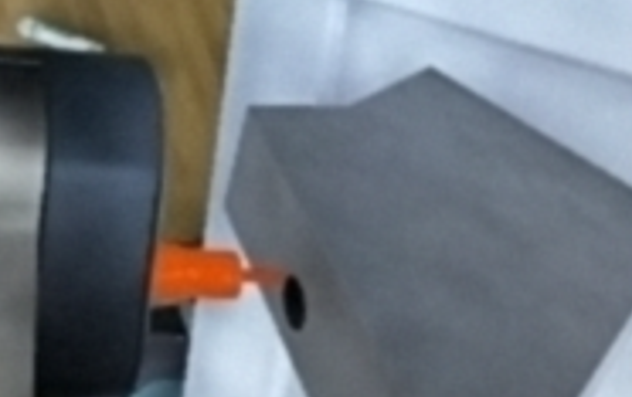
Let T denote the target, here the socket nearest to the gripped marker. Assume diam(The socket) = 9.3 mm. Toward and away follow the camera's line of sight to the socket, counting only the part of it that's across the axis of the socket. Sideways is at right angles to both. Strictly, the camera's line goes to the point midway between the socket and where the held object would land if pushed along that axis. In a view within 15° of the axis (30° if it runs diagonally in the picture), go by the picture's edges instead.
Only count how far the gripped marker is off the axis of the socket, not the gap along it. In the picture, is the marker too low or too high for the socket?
It's too high in the picture.
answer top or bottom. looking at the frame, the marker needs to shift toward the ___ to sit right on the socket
bottom
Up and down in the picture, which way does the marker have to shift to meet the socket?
Down
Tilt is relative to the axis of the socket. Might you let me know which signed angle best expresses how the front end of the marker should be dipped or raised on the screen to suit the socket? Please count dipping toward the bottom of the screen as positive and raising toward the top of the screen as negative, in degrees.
-5°
